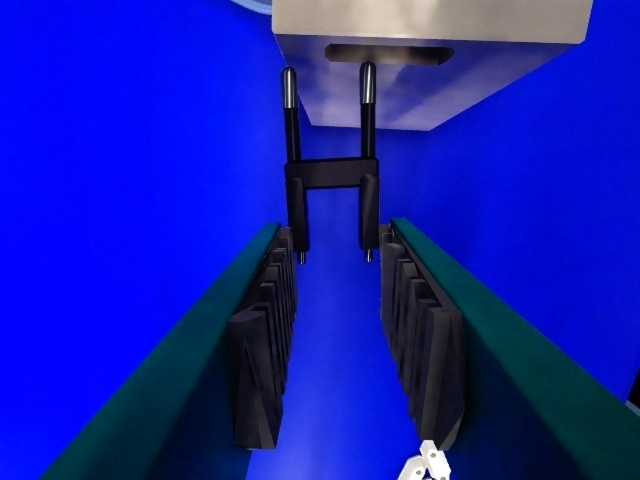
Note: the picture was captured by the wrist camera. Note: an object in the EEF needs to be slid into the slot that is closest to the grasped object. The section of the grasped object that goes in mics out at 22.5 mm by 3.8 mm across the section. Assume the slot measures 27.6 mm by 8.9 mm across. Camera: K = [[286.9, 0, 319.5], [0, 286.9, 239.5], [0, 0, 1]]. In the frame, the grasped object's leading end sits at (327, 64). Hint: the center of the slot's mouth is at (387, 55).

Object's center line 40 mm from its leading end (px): (333, 230)
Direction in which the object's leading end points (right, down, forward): [-0.05, -0.96, -0.27]
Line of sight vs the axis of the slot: 68 deg
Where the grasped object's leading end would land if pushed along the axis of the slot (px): (327, 59)
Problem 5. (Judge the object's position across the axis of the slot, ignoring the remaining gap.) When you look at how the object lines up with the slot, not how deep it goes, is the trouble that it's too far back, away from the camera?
Yes
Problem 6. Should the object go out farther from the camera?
No
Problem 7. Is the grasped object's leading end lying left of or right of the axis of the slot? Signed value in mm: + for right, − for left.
-13.3
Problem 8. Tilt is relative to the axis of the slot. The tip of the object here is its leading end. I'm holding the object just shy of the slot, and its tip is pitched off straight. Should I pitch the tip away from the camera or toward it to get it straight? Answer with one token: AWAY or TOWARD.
AWAY
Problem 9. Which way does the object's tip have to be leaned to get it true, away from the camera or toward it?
Away
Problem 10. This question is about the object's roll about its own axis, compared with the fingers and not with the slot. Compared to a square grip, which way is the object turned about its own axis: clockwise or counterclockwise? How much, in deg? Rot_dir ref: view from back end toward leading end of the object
Counterclockwise, 1 deg
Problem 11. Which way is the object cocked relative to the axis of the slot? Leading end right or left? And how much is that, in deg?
Left, 6 deg
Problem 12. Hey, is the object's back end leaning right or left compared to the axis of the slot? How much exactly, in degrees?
Right, 6 deg
